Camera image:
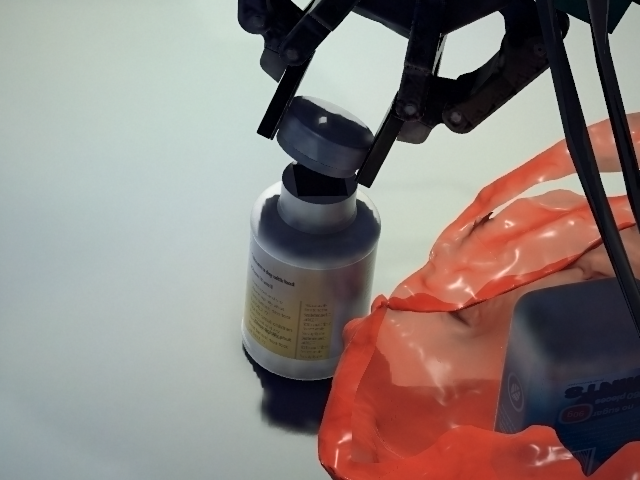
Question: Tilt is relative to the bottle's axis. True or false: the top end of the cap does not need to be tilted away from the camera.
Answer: True
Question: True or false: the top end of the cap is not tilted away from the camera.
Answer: False
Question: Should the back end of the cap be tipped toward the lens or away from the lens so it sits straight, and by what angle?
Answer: Toward the lens, 15.0°
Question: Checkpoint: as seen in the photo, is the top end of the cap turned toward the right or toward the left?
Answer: right
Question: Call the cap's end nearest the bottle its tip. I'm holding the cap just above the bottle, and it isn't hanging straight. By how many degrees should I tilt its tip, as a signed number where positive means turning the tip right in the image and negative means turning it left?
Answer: 19.6°
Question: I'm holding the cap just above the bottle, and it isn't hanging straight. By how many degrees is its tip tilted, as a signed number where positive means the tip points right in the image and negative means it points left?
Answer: -19.6°
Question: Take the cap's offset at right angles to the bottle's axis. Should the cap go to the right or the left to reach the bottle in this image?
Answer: The right
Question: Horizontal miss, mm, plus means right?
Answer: -3 mm
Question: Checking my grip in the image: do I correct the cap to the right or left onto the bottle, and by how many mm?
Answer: Right, 3 mm
